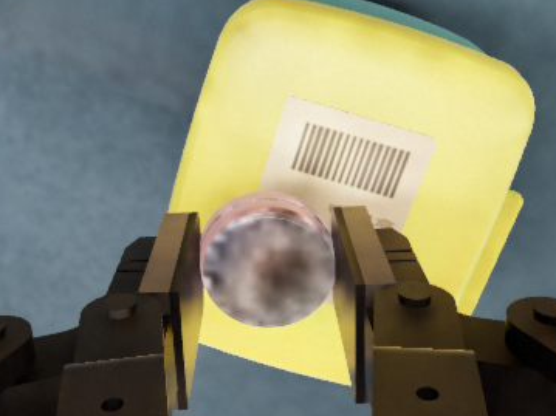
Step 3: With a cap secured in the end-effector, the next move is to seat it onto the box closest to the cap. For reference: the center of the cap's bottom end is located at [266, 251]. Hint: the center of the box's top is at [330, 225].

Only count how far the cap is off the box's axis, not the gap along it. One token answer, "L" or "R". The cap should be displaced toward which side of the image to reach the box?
R

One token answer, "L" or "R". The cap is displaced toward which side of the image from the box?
L

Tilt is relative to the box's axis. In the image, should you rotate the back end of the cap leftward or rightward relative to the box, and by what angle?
Leftward, 4°

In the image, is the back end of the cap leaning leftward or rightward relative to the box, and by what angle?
Rightward, 4°

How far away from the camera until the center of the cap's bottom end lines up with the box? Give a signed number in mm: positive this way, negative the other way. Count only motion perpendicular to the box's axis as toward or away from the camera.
-1.0
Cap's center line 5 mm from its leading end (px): [266, 263]
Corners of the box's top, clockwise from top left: [247, 35], [519, 115], [400, 386], [166, 319]
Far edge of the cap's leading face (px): [264, 309]
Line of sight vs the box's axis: 27 degrees
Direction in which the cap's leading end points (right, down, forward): [0.00, -0.34, 0.94]
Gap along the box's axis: 11.8 mm
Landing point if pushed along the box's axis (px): [269, 225]
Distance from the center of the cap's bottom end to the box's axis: 13.8 mm
